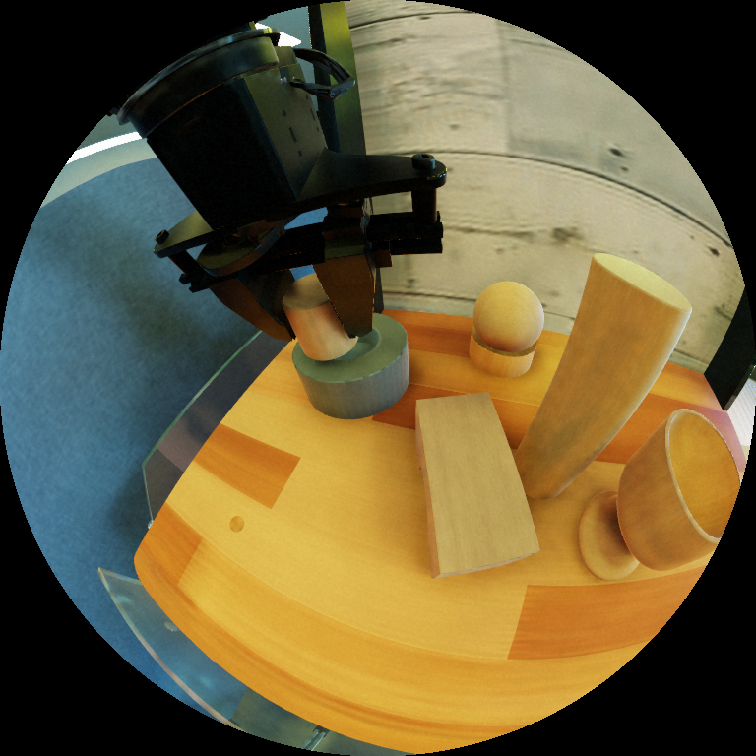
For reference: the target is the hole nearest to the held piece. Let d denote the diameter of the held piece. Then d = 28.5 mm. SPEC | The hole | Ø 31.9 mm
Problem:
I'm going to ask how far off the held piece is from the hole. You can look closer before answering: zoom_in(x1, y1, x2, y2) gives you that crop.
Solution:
zoom_in(240, 260, 420, 440)
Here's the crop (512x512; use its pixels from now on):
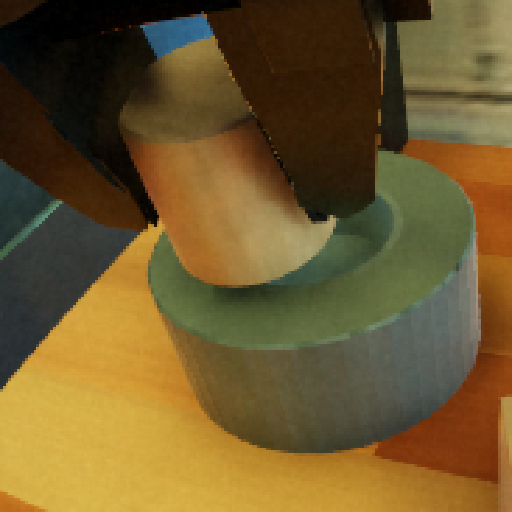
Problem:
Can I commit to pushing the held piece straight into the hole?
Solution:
Not yet. Swing the held piece's tail end 3 degrees to the right and 9 degrees further from the camera, pivoting on its lower end. Move the held piece 8.6 mm to the right and 5.7 mm further from the camera. Then guide it straight in.
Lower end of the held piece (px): (255, 223)
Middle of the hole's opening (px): (307, 229)
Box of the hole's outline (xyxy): [222, 182, 393, 285]
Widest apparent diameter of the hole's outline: 175 px
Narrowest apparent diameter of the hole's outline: 97 px
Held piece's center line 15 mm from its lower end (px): (231, 156)
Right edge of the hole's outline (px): (391, 208)
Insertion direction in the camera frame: [0.11, 0.72, 0.68]
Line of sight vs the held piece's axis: 49 degrees
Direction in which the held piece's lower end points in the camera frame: [0.13, 0.60, 0.79]
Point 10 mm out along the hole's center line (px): (297, 183)
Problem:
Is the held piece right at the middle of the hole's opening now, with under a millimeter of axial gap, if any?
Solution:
No
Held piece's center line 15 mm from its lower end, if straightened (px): (235, 147)
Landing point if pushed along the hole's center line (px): (264, 258)
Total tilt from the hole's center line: 9 degrees
